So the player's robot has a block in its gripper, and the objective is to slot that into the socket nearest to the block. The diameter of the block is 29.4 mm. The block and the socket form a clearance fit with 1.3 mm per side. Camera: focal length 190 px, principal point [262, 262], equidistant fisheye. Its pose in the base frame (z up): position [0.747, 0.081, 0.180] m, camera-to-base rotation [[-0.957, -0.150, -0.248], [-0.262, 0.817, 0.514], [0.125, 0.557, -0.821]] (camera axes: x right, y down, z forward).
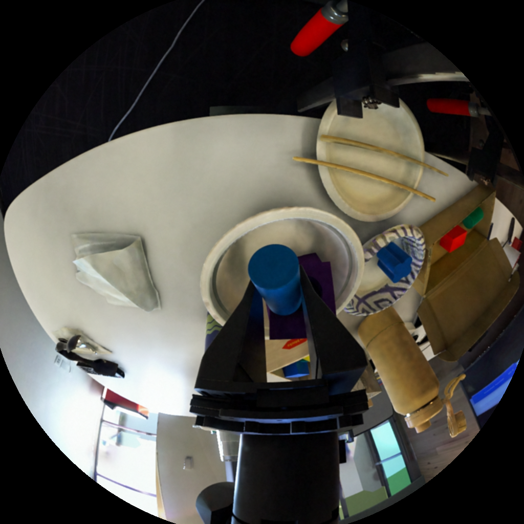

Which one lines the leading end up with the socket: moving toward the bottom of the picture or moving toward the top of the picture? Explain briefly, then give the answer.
Leading end at [284, 298], socket at [304, 292]
Gap along the axis ≈ 3.4 mm
Pushed straight in, it lands at [284, 299]
Its miss has a component of 5.3 px toward the bottom of the picture
Scale that way ≈ 1.13 px/mm
Offset = 5.3 / 1.13 = 4.7 mm
Final answer: Up
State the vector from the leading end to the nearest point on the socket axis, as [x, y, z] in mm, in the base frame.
[-15.0, -9.5, -0.1]
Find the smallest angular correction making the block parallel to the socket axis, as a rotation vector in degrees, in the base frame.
[-6, -4, 0]
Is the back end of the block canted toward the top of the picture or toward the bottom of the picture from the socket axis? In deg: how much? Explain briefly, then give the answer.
Leading end at [284, 298]
50 mm back along its center line: [275, 272]
If it were straight, that would be at [277, 281]
The difference has a component of 9.2 px toward the top of the picture
At about 1.58 px/mm, that's 9.2 / 1.58 = 5.8 mm
Its back end leans asin(5.8 / 50) = 7° that way, so its leading end points toward the bottom of the picture
Final answer: 7° up
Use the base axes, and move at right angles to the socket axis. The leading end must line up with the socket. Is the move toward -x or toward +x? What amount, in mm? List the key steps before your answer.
Move to the right ≈ 17.1 mm, along [-0.89, -0.41, 0.22]
Move toward the bottom of the picture ≈ -4.7 mm, along [-0.04, 0.55, 0.84]
x: 17.1 × -0.89 + -4.7 × -0.04 = -15.0 mm
Final answer: 15.0 mm -x
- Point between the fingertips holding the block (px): [280, 273]
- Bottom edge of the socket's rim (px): [305, 311]
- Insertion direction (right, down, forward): [0.19, 0.39, 0.90]
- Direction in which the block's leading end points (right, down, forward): [0.21, 0.49, 0.84]
